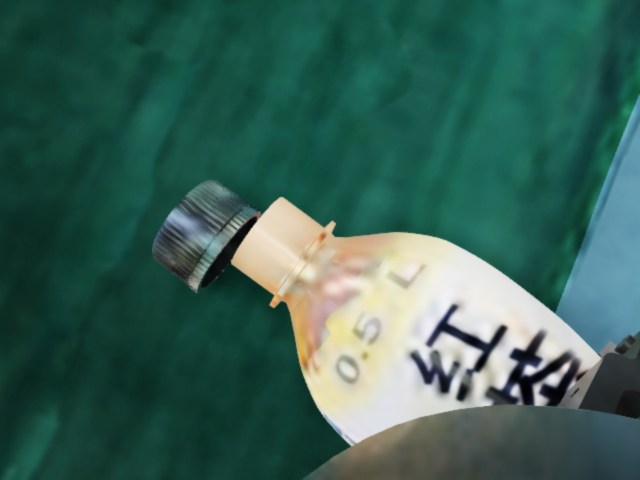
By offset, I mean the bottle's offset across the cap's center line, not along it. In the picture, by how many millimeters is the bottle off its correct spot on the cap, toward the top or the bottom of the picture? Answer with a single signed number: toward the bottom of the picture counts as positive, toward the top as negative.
-10 mm
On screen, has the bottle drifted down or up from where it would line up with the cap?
Up
